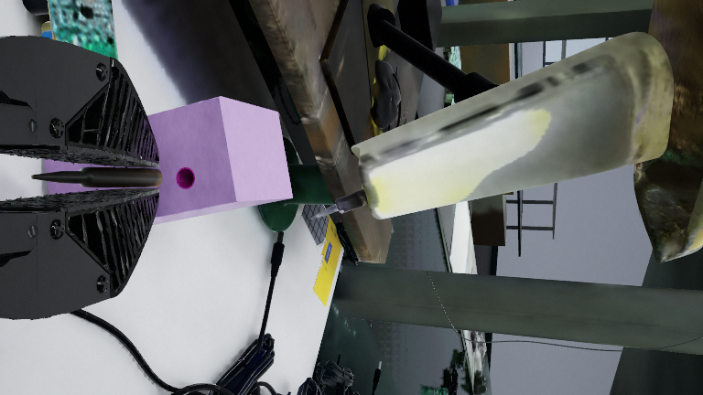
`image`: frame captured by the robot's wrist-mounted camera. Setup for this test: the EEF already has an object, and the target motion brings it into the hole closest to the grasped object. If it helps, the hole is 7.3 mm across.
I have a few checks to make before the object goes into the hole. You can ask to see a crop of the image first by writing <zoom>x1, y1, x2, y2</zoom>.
<zoom>60, 80, 230, 250</zoom>
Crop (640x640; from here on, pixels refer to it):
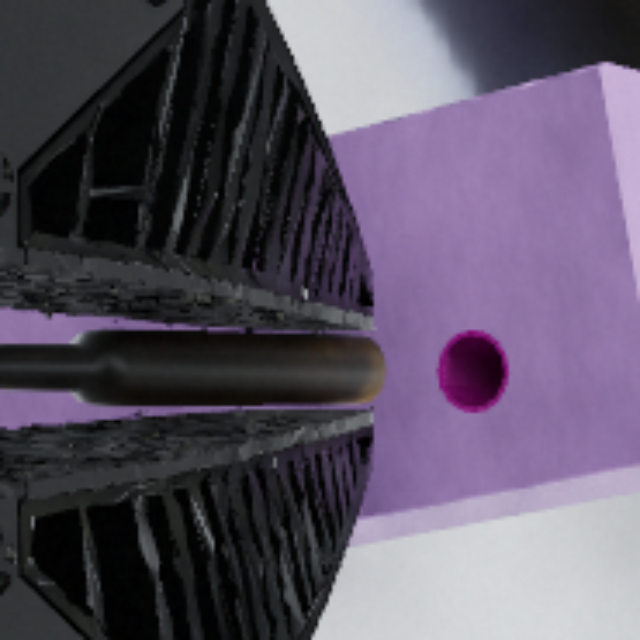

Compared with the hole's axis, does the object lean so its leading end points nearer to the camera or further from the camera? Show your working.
If it were straight, the object would be seen about 37° from end-on
It's seen about 50° from end-on
Its tail end leans 50 - 37 = 13° further from the camera, so its leading end points nearer to the camera
Answer: Nearer

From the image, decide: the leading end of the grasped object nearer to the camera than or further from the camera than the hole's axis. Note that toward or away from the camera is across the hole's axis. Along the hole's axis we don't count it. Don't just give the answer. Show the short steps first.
Leading end at (363, 369), hole at (473, 371)
Gap along the axis ≈ 14.8 mm
Pushed straight in, it lands at (456, 370)
Its miss has a component of 16.5 px further from the camera
Scale that way ≈ 8.43 px/mm
Offset = 16.5 / 8.43 = 2.0 mm
Answer: Further

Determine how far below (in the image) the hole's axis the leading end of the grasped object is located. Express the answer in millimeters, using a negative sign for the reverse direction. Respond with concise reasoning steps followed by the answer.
Leading end at (363, 369), hole at (473, 371)
Gap along the axis ≈ 14.8 mm
Pushed straight in, it lands at (456, 370)
Its miss has a component of 0.6 px toward the top of the picture
Scale that way ≈ 9.77 px/mm
Offset = 0.6 / 9.77 = 0.1 mm
Answer: -0.1

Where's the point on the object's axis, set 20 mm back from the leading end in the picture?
(177, 368)

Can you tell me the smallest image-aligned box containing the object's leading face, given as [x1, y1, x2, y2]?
[340, 334, 387, 404]

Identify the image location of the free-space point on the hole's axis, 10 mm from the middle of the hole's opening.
(412, 370)

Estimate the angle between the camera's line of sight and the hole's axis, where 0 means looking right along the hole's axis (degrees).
34

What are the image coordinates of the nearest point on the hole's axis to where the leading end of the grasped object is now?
(381, 370)
